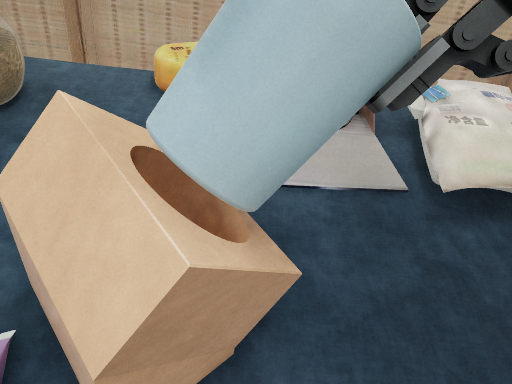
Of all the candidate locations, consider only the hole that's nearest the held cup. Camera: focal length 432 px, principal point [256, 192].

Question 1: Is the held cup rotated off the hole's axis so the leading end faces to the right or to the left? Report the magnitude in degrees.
Left, 1°
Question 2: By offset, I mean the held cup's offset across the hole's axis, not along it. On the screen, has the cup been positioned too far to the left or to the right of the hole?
It has been positioned too far to the left.
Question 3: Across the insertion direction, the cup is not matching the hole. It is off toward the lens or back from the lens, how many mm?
Toward the lens, 4.4 mm.
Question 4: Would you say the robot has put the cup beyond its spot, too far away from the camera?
No
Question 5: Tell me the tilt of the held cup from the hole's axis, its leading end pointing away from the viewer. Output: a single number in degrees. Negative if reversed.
-2
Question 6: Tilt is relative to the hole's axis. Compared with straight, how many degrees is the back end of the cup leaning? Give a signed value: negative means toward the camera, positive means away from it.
+2°
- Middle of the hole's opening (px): [193, 192]
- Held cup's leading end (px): [201, 167]
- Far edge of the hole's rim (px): [203, 178]
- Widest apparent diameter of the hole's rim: 148 px
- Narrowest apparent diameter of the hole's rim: 42 px
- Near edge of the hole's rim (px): [178, 212]
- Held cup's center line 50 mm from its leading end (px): [270, 84]
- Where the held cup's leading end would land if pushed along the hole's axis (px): [184, 188]
